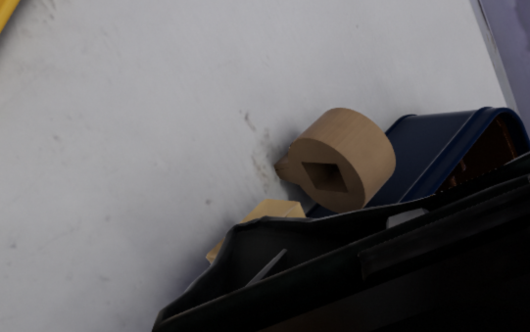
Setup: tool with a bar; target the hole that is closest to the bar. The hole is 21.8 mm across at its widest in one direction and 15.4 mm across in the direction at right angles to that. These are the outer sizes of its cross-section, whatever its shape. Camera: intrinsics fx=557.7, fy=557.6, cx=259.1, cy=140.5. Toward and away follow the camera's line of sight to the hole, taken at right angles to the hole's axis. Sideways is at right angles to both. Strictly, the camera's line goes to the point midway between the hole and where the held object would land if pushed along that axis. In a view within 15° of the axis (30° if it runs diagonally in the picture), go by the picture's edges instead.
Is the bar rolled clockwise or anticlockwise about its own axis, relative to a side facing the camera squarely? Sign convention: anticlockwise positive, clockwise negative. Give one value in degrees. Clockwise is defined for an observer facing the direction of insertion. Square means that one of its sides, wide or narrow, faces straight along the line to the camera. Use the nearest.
-33
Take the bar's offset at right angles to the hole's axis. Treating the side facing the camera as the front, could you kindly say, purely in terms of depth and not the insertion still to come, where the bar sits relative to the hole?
In front of it
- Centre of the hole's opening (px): (324, 177)
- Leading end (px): (290, 213)
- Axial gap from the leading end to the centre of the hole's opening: 30.6 mm
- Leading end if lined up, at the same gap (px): (281, 221)
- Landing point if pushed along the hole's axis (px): (334, 168)
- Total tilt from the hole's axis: 1°
